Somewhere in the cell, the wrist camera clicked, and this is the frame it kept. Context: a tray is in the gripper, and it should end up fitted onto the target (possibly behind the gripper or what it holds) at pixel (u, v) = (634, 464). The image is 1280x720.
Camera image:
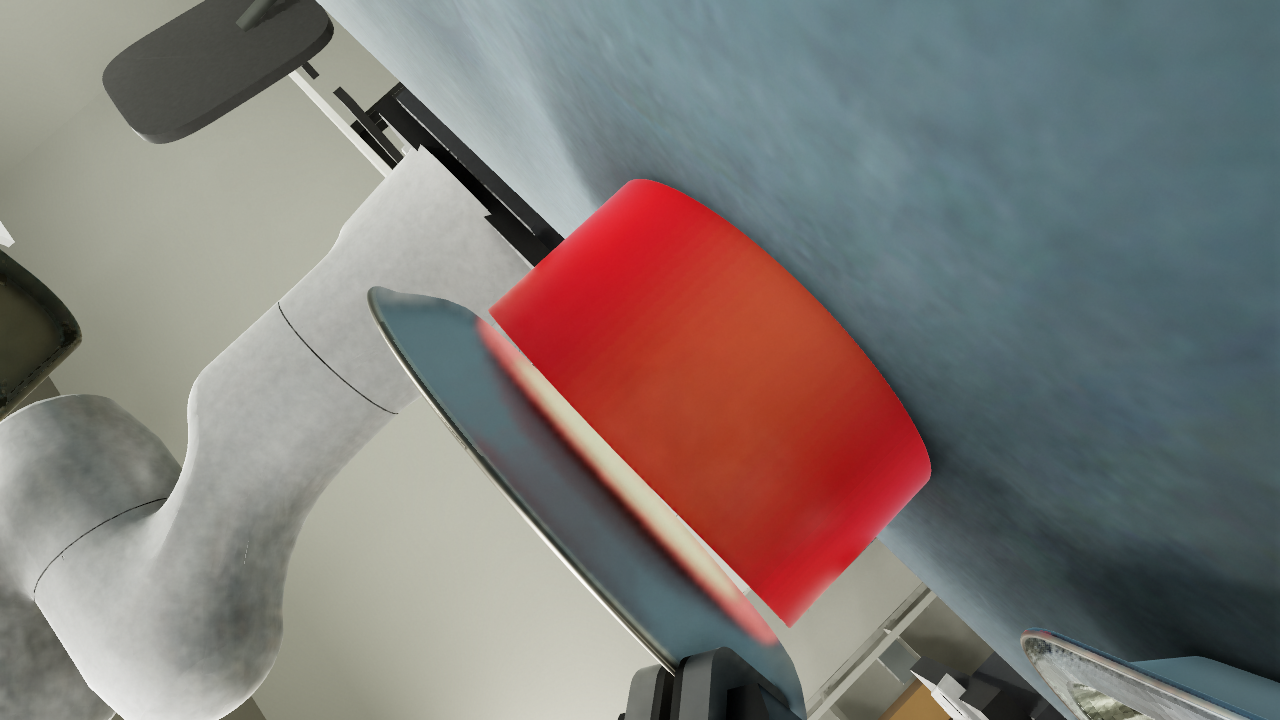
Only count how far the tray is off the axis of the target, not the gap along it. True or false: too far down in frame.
True
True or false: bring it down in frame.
False
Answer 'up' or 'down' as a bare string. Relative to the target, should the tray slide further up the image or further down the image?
up
